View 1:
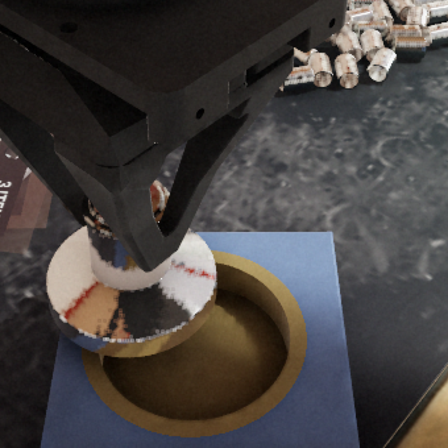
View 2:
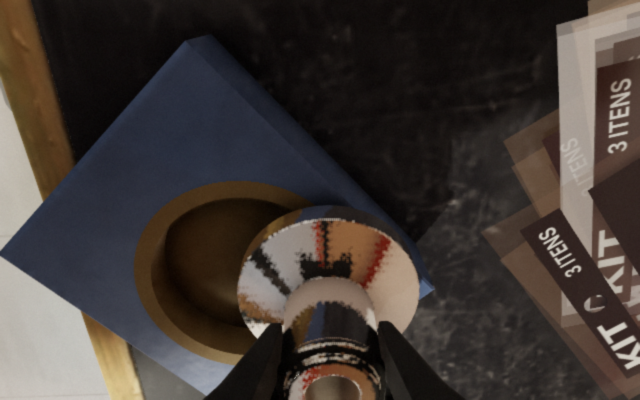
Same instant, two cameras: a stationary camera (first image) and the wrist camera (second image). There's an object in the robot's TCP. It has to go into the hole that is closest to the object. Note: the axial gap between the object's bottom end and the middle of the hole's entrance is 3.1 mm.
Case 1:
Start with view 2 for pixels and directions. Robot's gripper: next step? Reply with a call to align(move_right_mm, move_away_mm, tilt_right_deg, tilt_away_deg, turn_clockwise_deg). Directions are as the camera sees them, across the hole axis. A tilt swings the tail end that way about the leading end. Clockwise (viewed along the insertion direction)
align(-26.4, 5.3, 0, -2, 0)
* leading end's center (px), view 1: (133, 288)
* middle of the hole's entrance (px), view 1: (194, 334)
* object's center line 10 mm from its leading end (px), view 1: (131, 268)
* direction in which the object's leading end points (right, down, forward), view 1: [-0.04, 0.75, 0.66]
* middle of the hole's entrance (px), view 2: (246, 283)
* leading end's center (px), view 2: (327, 282)
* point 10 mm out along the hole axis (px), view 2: (241, 302)
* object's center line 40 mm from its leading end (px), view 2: (331, 385)
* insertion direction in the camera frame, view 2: [-0.01, -0.41, 0.91]
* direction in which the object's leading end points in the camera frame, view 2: [-0.01, -0.44, 0.90]
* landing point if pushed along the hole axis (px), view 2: (327, 277)
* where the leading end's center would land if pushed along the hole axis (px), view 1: (133, 293)
